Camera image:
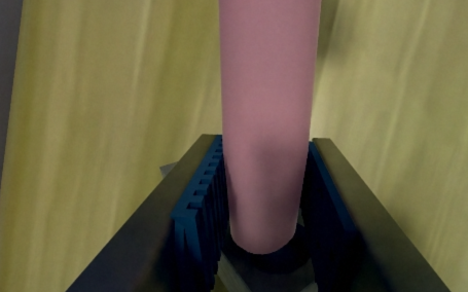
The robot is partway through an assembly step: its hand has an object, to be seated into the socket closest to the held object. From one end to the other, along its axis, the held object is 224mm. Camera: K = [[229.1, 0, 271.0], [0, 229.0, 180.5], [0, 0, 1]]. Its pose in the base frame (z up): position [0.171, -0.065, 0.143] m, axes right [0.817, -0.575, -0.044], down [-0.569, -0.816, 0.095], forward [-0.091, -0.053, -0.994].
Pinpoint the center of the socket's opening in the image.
(279, 243)

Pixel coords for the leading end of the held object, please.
(263, 233)

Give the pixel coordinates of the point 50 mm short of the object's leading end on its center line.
(265, 92)

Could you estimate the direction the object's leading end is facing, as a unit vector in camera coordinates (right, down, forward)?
[-0.03, 0.81, 0.58]

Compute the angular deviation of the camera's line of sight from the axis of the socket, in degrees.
39°

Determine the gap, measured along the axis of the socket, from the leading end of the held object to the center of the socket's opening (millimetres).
3.5 mm

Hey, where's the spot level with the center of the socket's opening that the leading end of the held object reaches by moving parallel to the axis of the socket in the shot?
(263, 239)

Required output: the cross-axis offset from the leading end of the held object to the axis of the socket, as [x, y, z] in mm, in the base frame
[4.5, -4.2, 1.0]

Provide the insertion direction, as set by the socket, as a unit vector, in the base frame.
[-0.53, -0.69, -0.50]

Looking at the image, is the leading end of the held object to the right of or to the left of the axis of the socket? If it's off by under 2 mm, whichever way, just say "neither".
Left

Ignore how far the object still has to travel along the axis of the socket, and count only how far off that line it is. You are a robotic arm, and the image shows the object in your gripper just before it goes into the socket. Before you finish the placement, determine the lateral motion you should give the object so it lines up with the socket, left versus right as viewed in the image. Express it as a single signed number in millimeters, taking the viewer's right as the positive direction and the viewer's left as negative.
+6.0 mm

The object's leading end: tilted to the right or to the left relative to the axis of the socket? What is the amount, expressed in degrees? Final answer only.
Left, 1°

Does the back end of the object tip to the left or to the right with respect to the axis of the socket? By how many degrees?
Right, 1°

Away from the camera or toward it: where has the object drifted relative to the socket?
Away from it

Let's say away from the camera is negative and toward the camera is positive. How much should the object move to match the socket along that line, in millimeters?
+1.4 mm
